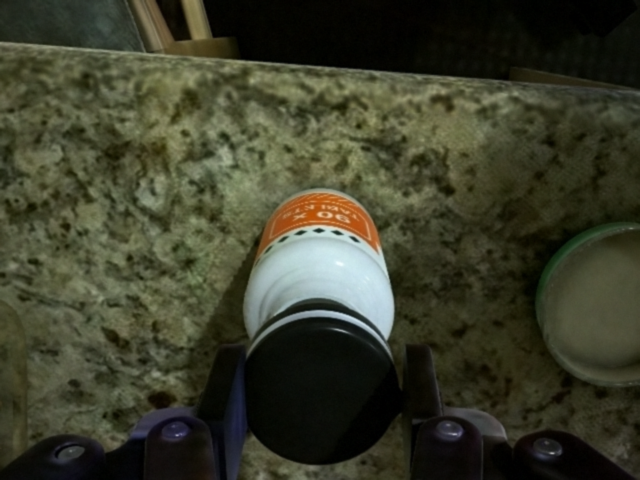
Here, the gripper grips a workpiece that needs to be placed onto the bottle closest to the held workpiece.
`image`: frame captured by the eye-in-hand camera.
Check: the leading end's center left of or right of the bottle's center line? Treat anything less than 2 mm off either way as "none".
none
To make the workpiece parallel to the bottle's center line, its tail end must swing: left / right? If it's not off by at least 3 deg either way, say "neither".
neither
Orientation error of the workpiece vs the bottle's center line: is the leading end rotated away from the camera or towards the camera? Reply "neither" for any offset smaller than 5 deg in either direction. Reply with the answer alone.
neither
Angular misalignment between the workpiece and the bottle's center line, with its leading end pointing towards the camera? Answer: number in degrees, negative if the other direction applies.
0
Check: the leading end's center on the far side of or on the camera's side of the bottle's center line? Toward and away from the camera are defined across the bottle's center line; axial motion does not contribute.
Camera's side
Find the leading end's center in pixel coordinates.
(318, 372)
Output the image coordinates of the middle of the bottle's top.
(318, 343)
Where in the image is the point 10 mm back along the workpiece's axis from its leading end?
(319, 390)
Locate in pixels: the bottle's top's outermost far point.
(317, 390)
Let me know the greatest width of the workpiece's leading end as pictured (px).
150 px
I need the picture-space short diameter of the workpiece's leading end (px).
136 px
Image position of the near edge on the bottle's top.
(319, 293)
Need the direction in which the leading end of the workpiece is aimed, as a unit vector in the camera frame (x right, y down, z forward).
[-0.01, -0.28, 0.96]
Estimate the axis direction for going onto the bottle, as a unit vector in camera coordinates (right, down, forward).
[0.01, -0.29, 0.96]
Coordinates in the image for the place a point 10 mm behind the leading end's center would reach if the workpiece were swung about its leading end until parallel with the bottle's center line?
(318, 390)
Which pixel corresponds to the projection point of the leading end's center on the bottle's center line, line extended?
(317, 380)
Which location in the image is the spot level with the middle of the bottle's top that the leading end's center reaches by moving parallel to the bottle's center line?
(319, 336)
